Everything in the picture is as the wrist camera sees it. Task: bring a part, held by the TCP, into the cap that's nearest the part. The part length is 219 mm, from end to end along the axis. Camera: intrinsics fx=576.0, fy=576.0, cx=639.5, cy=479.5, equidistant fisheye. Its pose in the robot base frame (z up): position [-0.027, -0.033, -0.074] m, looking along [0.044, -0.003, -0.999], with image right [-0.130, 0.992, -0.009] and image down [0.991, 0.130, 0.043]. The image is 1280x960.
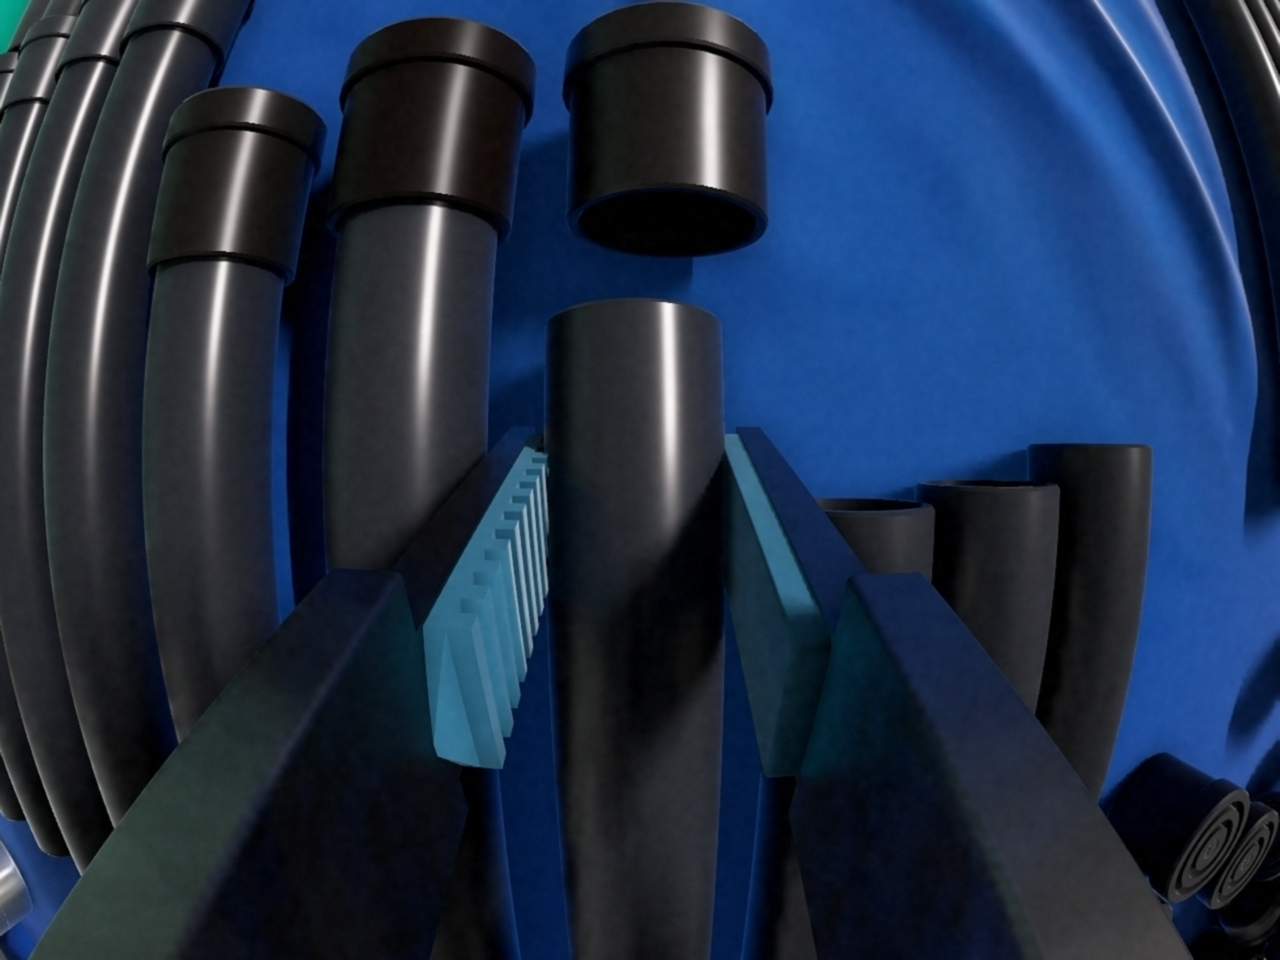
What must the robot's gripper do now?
Swing the part's tail end 4° away from the camera, pivoting on its leading end. Move the part 4.6 mm right and 1.7 mm towards the camera. Then slide it straight in.

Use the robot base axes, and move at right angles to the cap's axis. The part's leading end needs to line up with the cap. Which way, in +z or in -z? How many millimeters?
+z, 1.7 mm

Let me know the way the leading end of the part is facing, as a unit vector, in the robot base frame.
[-0.99, -0.14, -0.06]

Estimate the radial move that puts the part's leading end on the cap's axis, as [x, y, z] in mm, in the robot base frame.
[-0.5, 4.5, 1.7]

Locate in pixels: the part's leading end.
(633, 324)

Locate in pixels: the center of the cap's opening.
(667, 227)

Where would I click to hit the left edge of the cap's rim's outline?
(578, 227)

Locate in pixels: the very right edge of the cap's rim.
(755, 231)

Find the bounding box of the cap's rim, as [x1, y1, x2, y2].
[579, 190, 756, 255]

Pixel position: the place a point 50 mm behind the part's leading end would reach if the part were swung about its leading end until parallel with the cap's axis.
(627, 666)

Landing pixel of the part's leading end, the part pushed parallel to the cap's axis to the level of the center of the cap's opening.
(635, 231)

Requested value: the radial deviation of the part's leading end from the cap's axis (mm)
4.9 mm
